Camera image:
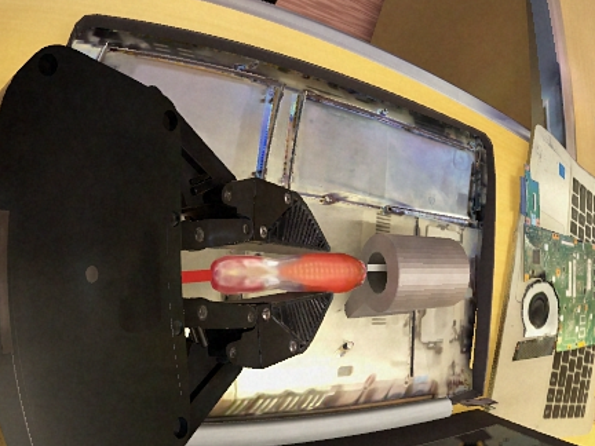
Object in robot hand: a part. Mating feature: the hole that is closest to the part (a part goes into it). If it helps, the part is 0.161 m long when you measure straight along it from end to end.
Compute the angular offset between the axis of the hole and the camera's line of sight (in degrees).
59°
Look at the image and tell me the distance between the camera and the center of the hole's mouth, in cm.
22.6 cm
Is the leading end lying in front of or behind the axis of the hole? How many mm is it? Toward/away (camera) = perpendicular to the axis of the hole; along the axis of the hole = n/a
behind, 8.0 mm
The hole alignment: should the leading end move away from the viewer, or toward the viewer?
toward
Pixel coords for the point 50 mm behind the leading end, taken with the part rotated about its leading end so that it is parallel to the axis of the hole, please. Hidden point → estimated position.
(282, 272)
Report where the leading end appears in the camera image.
(362, 272)
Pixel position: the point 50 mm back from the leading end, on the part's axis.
(282, 273)
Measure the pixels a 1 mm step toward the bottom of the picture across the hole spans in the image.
1.7
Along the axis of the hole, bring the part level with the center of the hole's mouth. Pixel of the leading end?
(369, 272)
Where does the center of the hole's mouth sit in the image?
(376, 273)
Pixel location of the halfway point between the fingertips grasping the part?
(309, 272)
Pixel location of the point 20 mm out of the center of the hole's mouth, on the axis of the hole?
(346, 273)
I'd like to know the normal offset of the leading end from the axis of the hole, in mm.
8.0 mm
